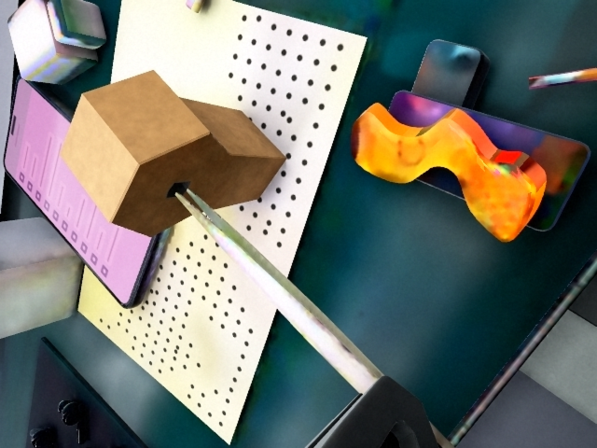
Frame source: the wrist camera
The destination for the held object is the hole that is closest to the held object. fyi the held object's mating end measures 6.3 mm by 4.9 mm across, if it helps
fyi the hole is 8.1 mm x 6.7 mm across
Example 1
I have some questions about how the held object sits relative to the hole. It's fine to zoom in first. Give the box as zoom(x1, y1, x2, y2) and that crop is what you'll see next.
zoom(150, 170, 250, 270)
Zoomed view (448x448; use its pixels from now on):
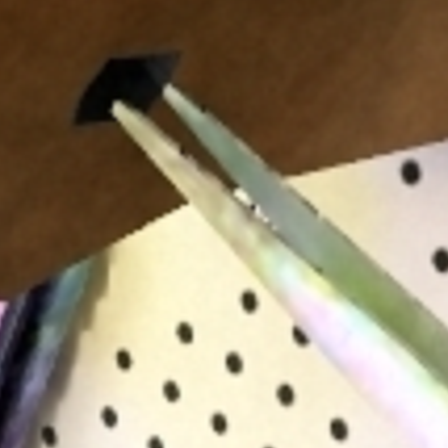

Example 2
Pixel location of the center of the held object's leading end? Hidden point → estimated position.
(142, 95)

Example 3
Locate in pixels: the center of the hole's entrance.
(126, 89)

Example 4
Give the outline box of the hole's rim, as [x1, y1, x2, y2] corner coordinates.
[72, 53, 179, 125]

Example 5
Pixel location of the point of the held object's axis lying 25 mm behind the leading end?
(367, 326)

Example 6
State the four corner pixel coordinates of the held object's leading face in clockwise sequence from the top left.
(115, 98), (175, 78), (167, 92), (108, 112)

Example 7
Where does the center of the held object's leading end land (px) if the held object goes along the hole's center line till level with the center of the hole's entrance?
(131, 82)

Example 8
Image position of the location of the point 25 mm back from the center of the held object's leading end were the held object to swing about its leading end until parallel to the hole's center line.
(339, 335)

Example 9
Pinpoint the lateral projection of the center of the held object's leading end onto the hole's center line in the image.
(137, 102)

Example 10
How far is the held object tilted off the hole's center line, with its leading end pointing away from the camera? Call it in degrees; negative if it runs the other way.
-6

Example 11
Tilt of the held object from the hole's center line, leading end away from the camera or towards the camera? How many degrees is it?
Towards, 6°
